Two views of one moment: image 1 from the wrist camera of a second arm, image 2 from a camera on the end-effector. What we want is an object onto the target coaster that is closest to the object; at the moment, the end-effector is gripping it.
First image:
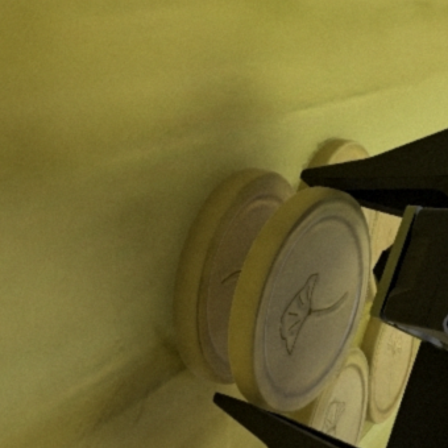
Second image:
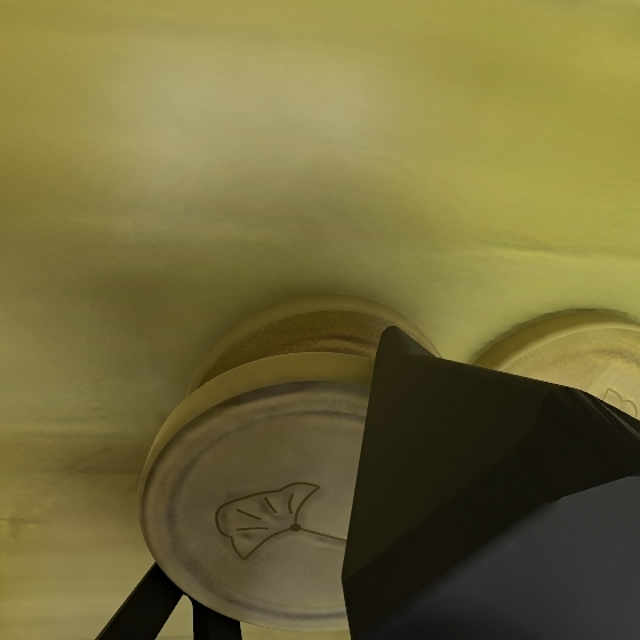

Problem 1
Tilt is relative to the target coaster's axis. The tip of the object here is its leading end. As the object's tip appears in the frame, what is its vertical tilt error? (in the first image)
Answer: Tip tilted up
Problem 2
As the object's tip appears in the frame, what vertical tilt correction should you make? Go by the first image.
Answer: Tip tilted down
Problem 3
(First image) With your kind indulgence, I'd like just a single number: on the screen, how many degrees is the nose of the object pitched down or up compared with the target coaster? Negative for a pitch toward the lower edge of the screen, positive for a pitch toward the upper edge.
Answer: +3.4°
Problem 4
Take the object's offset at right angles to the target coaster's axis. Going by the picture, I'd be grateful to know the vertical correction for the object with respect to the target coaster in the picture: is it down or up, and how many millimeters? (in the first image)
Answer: Up, 3 mm
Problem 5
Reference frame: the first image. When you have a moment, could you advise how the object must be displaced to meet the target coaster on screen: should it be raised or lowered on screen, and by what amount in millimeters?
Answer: Raised, 3 mm
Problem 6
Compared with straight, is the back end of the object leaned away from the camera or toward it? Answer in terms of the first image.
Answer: Toward the camera
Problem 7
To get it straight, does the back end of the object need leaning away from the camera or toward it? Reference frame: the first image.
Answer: Away from the camera
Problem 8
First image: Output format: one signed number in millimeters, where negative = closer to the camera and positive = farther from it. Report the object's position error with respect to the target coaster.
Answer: -6
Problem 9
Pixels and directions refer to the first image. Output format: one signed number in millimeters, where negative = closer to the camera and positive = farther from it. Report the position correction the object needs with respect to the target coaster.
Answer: 6
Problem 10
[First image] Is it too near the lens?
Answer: Yes
